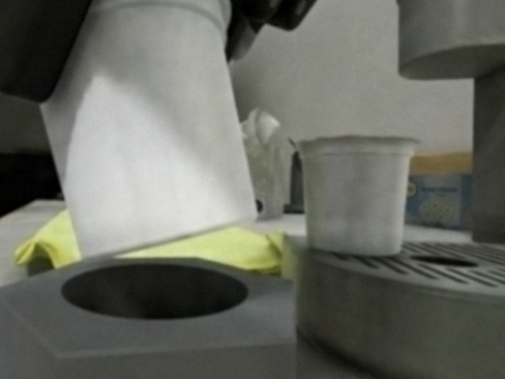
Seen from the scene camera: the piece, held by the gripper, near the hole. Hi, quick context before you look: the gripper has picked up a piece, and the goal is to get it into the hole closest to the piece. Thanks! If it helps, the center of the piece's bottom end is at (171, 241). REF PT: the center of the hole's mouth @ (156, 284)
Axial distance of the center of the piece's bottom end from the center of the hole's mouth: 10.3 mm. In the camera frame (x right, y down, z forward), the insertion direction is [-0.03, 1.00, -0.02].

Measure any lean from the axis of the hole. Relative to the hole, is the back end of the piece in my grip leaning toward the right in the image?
No
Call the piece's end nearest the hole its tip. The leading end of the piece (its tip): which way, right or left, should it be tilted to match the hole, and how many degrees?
Left, 15°
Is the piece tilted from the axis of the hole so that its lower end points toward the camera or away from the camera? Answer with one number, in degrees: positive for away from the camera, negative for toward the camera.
-8
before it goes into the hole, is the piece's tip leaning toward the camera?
yes
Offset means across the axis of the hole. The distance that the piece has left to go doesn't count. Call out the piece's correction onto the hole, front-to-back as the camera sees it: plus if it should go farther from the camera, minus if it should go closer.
+5 mm
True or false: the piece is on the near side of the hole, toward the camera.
True
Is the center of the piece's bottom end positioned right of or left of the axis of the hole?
right
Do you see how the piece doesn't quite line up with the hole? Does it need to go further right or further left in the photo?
It needs to go further left.
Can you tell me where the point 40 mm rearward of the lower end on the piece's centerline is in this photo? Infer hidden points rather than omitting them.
(129, 63)
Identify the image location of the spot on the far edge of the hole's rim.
(158, 263)
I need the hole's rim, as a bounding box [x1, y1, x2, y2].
[60, 263, 248, 320]
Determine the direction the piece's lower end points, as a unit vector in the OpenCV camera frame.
[0.24, 0.96, -0.15]
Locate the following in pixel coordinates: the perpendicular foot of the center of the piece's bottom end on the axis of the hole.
(157, 237)
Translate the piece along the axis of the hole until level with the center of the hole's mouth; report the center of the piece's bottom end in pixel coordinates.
(170, 291)
